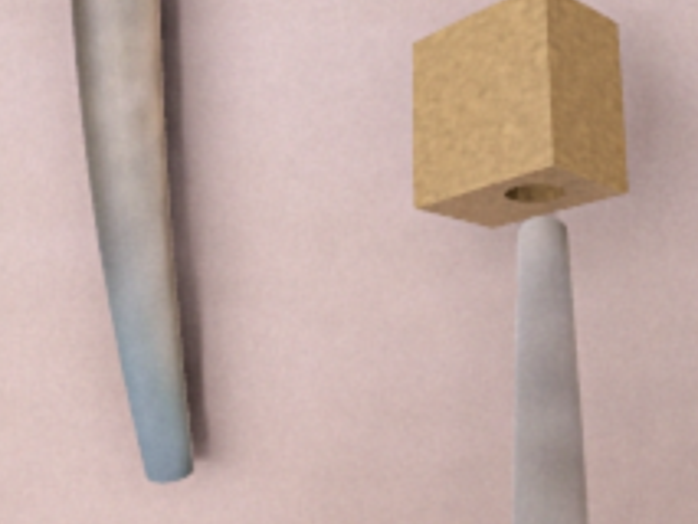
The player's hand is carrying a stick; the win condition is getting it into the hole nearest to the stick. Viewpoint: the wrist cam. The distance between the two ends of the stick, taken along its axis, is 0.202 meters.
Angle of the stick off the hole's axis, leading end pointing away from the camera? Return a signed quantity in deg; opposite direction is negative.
+25.5
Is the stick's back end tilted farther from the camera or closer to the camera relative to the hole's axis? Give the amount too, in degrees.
25.5 degrees closer
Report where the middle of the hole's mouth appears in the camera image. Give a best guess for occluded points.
(535, 193)
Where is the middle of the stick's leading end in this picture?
(542, 232)
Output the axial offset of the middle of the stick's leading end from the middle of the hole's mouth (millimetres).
6.7
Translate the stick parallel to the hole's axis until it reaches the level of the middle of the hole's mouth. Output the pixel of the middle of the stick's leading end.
(541, 193)
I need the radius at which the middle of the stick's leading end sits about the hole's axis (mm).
1.0
